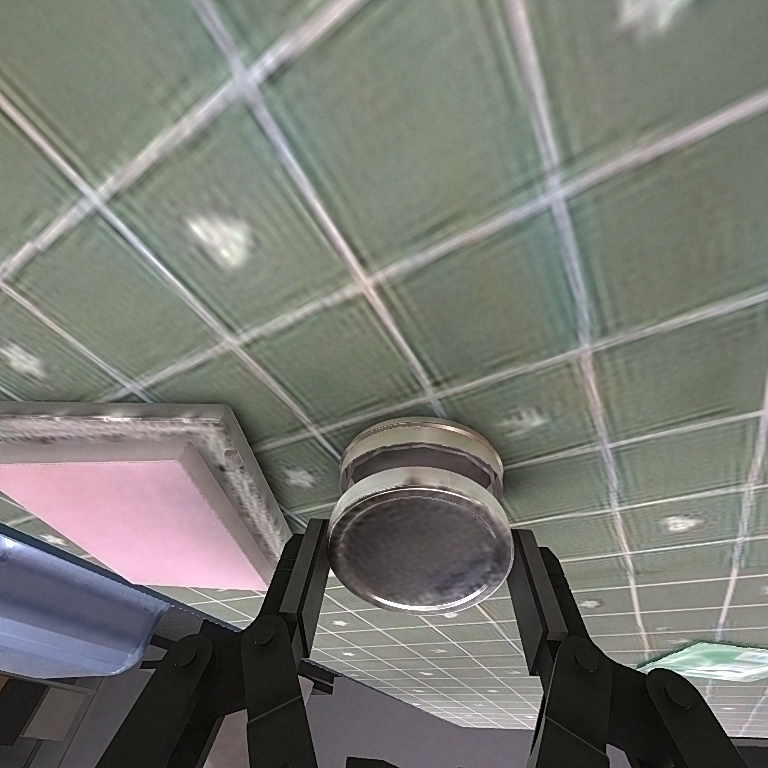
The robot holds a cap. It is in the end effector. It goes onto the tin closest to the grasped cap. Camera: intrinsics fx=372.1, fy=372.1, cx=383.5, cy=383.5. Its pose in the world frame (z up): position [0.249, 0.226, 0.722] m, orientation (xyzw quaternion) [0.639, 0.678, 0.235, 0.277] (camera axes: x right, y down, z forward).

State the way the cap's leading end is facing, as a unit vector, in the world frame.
[0.28, 0.01, -0.96]
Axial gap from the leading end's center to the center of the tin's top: 1.53 cm
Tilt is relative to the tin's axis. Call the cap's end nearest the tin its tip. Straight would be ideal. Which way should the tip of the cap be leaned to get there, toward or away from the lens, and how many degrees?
Toward the lens, 16°
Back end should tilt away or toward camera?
away
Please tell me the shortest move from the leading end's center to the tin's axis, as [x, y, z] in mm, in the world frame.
[-5.4, 0.1, 0.0]
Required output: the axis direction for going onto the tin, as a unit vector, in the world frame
[0.00, 0.00, -1.00]
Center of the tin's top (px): [419, 493]
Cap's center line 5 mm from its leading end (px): [417, 548]
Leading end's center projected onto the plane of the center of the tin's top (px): [418, 500]
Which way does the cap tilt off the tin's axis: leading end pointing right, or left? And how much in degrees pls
Left, 1 degree
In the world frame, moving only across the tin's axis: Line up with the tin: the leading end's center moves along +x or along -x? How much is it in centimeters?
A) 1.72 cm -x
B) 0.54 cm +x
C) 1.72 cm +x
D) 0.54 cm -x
D
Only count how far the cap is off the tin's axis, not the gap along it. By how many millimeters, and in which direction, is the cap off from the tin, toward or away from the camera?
5.4 mm away from the camera
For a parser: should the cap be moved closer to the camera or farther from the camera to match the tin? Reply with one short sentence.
It should be moved closer to the camera.
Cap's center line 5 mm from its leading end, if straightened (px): [417, 551]
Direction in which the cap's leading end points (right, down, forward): [0.07, -0.44, 0.90]
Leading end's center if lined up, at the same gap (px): [419, 530]
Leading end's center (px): [417, 537]
